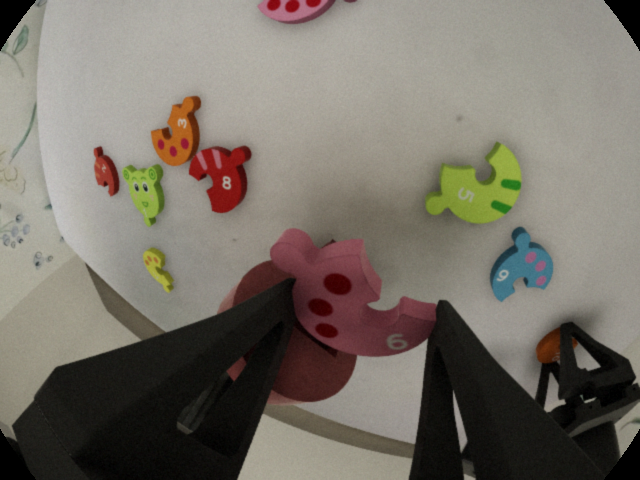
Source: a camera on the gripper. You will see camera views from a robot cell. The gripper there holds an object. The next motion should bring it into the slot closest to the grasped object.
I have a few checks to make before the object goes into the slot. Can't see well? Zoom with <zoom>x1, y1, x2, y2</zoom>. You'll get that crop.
<zoom>170, 150, 480, 460</zoom>
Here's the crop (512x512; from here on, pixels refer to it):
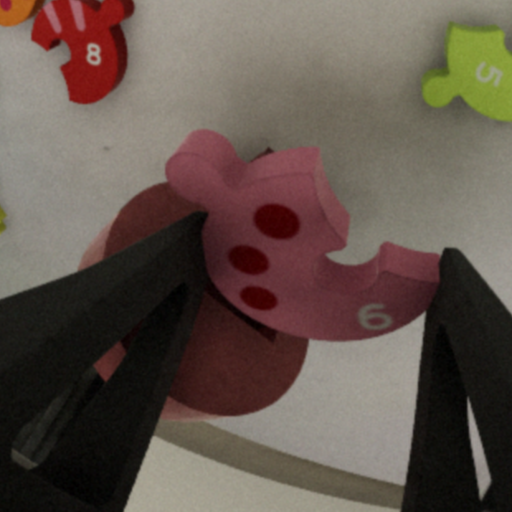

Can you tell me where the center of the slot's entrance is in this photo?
(222, 289)

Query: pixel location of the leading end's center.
(245, 297)

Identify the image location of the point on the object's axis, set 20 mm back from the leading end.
(306, 268)

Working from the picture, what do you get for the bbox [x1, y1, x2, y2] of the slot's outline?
[155, 229, 280, 343]

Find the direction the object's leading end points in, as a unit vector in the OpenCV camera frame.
[-0.63, 0.53, 0.56]

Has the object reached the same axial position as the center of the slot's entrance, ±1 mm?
No

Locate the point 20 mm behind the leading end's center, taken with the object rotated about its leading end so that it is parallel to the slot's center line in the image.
(305, 267)

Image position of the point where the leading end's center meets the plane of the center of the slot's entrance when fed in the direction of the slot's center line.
(206, 316)

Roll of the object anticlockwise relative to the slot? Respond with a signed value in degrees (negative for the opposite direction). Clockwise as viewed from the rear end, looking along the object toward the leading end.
2

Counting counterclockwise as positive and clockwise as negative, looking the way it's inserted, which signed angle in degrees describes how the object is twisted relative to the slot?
2°

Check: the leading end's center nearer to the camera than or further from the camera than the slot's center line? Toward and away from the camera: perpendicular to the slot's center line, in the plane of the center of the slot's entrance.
Nearer

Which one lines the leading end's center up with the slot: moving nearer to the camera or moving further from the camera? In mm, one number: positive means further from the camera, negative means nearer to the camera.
9.9

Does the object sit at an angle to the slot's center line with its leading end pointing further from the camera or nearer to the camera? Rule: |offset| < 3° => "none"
none
